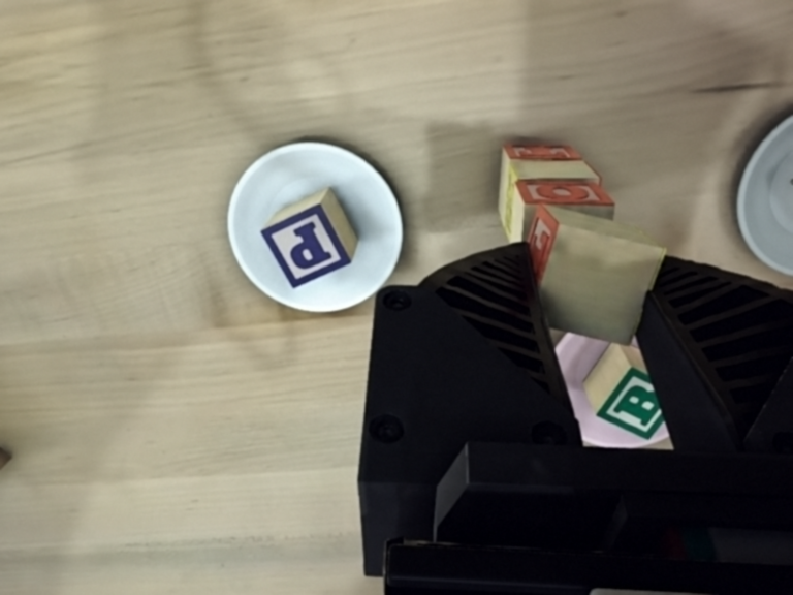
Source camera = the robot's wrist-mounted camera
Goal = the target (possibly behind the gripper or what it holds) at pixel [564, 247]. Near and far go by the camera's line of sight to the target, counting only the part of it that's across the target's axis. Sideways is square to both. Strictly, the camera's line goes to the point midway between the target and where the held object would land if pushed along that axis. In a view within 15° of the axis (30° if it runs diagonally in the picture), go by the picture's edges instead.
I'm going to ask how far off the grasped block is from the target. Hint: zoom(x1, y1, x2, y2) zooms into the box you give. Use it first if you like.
zoom(460, 120, 680, 340)
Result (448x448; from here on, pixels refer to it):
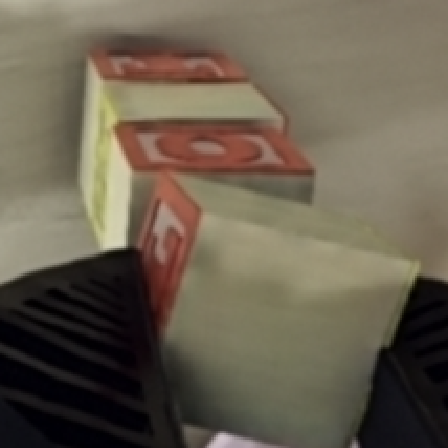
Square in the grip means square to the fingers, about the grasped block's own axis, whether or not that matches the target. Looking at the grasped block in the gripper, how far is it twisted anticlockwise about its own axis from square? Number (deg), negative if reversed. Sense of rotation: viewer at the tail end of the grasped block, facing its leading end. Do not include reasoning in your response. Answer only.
-12
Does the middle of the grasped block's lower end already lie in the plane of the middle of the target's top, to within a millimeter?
No
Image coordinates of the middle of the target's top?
(213, 259)
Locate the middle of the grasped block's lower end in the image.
(228, 283)
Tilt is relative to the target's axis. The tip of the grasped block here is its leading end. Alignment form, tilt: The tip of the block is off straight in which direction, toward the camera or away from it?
The tip is off straight by 4° away from the camera.
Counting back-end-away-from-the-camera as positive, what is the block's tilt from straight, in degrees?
-4 degrees
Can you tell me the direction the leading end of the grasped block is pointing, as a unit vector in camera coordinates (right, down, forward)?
[0.04, -0.31, 0.95]
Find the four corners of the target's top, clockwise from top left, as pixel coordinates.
(130, 165), (318, 169), (293, 348), (115, 344)
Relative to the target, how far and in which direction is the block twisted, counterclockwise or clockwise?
It's twisted 13° clockwise.
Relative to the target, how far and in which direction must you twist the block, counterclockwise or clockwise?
Twist it 13° counterclockwise.
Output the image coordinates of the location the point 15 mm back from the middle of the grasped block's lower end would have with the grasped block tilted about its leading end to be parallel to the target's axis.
(247, 319)
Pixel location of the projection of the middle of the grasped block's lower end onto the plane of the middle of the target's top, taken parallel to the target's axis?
(214, 258)
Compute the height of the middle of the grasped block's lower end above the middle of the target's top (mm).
11.8
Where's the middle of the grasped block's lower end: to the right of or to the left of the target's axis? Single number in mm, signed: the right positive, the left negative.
0.1
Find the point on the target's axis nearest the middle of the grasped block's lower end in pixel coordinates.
(227, 284)
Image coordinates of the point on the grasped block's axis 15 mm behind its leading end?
(250, 310)
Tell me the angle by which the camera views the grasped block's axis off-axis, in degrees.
19
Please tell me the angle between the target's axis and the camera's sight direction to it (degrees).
22
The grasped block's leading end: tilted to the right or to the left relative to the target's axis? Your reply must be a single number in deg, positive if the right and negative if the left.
-3
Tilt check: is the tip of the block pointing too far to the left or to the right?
left
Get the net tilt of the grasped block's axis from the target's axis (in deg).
5
